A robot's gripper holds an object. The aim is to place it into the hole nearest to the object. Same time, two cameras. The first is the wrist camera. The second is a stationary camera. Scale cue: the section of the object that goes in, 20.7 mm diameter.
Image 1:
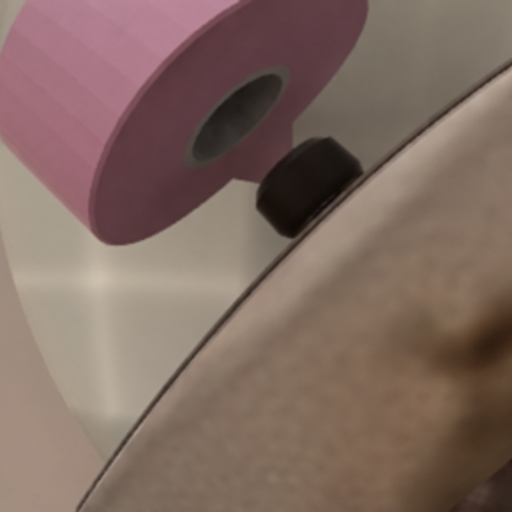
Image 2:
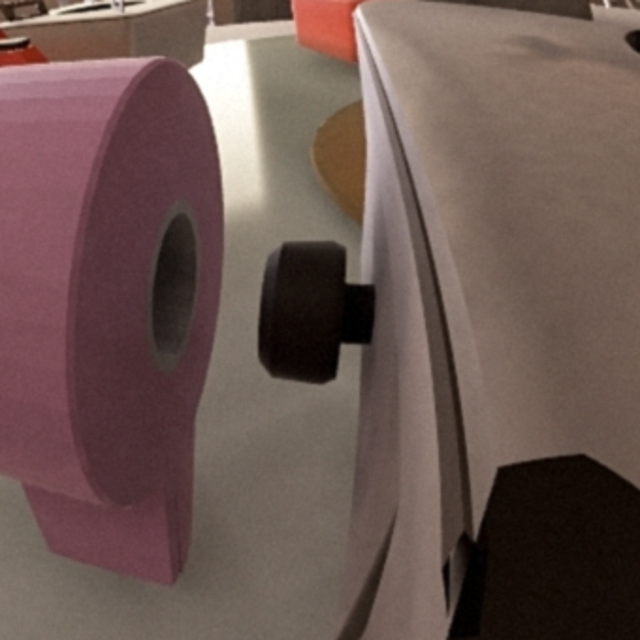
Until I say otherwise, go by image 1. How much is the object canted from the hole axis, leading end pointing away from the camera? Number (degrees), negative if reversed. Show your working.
Leading end at (286, 166)
50 mm back along its center line: (459, 348)
If it were straight, that would be at (458, 348)
The difference has a component of 0.8 px towards the camera
At about 1.79 px/mm, that's 0.8 / 1.79 = 0.4 mm
Its back end leans asin(0.4 / 50) = 0° that way
Final answer: 0
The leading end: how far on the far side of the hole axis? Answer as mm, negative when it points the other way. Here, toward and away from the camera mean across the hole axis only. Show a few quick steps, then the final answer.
Image 1: leading end at (286, 166), hole at (237, 118)
Image 2: leading end at (266, 308), hole at (177, 286)
Let g be the gap along the axis, d the offset away from image 1's camera, and s the offset to the right in image 1
s ≈ -0.5 mm
In image 1 it looks 13.4 mm out along the axis: 0.94 g + 0.34 d = 13.4
In image 2 it looks 2.0 mm across the axis (down is positive): 0.86 d - 0.51 s = 2.0
Solving: g = 13.5 mm, d = 2.0 mm
Final answer: 2.0
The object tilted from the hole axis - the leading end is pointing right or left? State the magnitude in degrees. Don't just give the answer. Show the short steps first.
Leading end at (286, 166)
50 mm back along its center line: (459, 348)
If it were straight, that would be at (458, 348)
The difference has a component of 0.9 px right
At about 4.76 px/mm, that's 0.9 / 4.76 = 0.2 mm
Its back end leans asin(0.2 / 50) = 0° that way
Final answer: 0°
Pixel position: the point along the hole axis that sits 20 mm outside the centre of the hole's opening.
(311, 186)
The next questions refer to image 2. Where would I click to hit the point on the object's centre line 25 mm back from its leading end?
(437, 316)
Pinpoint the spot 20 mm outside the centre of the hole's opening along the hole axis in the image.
(311, 298)
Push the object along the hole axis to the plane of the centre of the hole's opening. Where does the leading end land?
(176, 300)
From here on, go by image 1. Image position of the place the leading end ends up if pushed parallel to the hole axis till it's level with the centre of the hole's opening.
(238, 122)
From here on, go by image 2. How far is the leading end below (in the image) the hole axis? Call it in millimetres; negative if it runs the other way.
2.0
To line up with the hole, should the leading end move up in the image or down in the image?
up
